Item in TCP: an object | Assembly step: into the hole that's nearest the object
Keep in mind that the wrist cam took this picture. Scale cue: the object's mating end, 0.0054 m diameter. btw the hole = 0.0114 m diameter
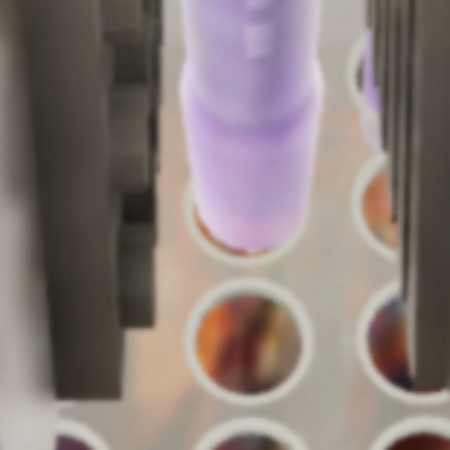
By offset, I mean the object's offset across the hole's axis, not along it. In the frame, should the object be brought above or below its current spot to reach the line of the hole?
Below
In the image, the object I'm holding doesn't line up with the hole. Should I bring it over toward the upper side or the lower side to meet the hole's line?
lower
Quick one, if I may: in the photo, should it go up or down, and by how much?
Down, 4.0 mm
